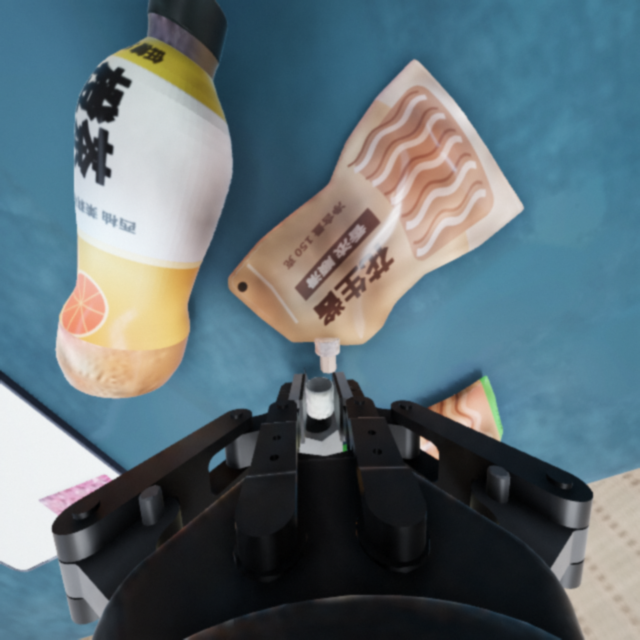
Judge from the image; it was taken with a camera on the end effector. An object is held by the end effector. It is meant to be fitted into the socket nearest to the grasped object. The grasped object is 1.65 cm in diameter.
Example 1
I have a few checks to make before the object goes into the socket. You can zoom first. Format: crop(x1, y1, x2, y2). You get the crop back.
crop(260, 390, 360, 490)
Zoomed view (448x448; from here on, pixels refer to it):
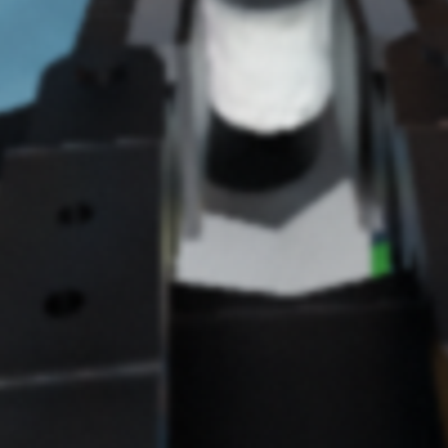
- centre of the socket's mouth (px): (254, 139)
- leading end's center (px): (270, 91)
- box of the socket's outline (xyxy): [186, 91, 322, 192]
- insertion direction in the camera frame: [0.05, 0.93, 0.37]
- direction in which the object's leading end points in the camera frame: [0.03, 0.92, 0.40]
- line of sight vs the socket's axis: 46.5°

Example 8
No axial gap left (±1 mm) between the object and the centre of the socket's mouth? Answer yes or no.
no
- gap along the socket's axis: 10 mm
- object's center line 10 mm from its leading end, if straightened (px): (266, 30)

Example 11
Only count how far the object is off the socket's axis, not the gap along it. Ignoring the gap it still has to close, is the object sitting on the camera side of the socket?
Yes

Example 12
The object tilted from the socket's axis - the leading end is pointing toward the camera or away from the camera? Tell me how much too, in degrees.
1.7° away
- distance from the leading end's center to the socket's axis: 3 mm
